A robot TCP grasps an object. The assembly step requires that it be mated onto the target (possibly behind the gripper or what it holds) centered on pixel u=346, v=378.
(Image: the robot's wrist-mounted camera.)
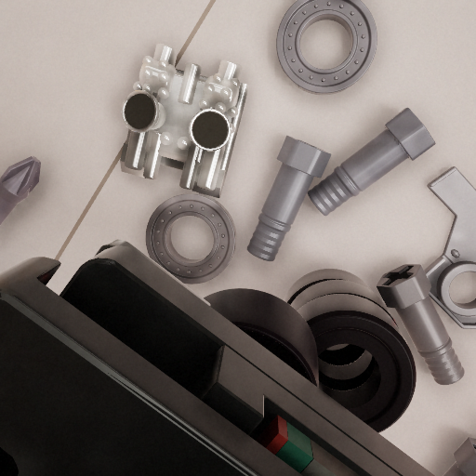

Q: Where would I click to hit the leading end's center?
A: [245, 350]
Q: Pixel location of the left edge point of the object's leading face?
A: [176, 347]
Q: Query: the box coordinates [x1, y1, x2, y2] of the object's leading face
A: [176, 286, 316, 408]
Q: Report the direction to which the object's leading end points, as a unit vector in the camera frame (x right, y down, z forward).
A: [0.14, -0.33, 0.93]
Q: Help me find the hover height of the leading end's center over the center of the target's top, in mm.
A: 6.6
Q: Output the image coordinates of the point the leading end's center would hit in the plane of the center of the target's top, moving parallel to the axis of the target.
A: [247, 343]
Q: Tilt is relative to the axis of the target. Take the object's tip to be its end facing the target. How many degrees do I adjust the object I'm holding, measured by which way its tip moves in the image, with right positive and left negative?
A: -2°
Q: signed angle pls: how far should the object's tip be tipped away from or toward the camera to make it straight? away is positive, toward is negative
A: +11°
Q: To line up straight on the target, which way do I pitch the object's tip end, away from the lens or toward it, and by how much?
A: Away from the lens, 11°
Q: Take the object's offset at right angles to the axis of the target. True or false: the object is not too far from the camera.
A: True
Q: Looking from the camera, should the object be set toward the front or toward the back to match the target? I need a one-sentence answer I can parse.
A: It should be set toward the back.
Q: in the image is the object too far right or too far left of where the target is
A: too far left
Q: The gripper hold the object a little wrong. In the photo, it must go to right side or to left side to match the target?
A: Right side
